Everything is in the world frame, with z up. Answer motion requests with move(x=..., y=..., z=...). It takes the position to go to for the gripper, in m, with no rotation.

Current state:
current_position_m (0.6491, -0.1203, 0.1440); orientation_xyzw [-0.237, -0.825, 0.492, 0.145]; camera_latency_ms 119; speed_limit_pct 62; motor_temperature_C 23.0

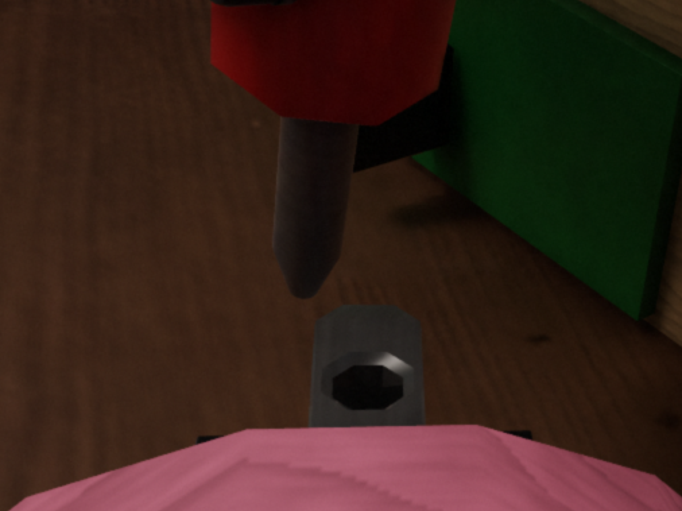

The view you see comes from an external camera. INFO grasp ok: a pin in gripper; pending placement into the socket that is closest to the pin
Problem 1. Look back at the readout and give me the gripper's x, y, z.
(0.6491, -0.1203, 0.1440)
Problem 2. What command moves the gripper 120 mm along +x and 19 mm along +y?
move(x=0.7691, y=-0.1013, z=0.1440)
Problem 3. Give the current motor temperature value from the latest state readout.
23.0 C
